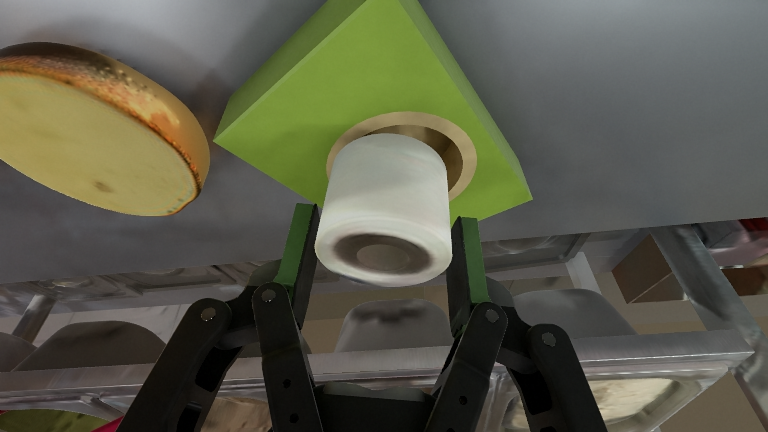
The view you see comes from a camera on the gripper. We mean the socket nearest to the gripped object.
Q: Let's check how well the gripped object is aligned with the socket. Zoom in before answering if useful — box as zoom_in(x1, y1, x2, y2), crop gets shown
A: zoom_in(250, 30, 550, 330)
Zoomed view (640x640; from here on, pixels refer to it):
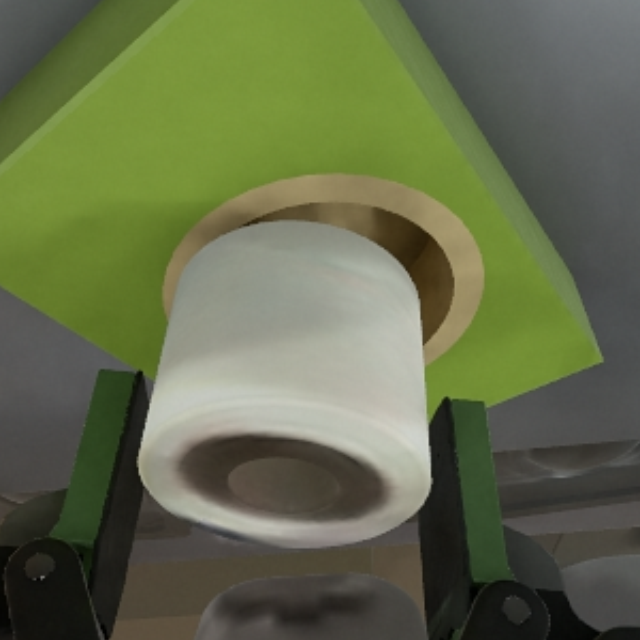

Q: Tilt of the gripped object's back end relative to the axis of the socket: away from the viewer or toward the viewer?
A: Toward

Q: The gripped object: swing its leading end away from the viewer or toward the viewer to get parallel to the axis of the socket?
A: Toward

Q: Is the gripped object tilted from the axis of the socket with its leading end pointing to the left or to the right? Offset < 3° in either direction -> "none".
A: Right

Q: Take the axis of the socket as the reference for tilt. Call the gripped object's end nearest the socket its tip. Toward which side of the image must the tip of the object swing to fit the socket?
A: Left
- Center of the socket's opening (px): (322, 306)
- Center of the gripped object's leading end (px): (296, 314)
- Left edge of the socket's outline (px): (194, 315)
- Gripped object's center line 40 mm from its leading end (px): (285, 458)
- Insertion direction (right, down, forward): [-0.03, -0.82, 0.58]
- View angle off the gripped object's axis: 47°
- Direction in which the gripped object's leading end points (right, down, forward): [0.07, -0.80, 0.60]
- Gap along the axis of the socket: 3.2 mm
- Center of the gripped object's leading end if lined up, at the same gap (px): (323, 315)
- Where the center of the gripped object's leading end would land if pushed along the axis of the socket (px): (295, 305)
